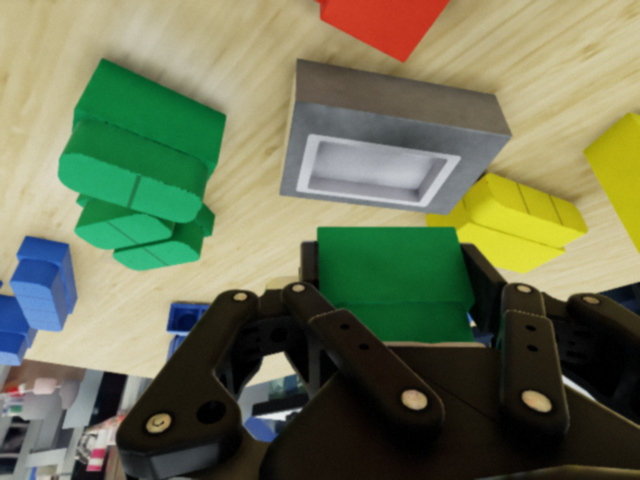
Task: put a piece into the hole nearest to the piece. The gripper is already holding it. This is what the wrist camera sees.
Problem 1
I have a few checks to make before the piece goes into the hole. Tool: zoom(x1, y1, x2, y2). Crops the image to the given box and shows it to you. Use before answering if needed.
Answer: zoom(190, 60, 540, 410)
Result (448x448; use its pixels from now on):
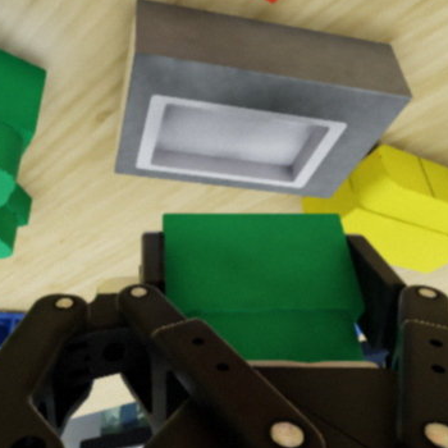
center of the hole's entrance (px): [236, 146]
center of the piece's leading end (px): [245, 238]
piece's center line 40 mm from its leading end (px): [258, 337]
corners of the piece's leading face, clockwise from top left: [162, 212], [340, 213], [316, 261], [161, 261]
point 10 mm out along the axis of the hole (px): [238, 165]
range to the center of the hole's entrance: 20.5 cm
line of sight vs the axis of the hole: 48°
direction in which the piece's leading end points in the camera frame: [-0.01, -0.80, 0.60]
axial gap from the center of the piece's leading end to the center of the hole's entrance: 43.7 mm
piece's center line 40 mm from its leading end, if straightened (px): [257, 340]
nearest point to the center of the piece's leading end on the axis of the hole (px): [246, 234]
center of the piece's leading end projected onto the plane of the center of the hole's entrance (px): [234, 152]
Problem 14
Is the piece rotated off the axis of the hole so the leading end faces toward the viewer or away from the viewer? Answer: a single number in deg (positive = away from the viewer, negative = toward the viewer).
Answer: 4
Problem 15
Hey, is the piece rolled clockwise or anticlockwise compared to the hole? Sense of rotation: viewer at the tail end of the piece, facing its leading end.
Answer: anticlockwise
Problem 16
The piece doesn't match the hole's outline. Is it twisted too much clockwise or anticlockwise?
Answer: anticlockwise
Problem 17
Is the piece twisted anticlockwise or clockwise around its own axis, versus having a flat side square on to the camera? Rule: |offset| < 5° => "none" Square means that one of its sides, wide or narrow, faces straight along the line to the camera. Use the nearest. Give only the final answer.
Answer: clockwise
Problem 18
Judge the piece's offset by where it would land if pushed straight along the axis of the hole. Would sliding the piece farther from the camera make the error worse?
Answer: Yes
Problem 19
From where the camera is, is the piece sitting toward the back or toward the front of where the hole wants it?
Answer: back
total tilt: 4°
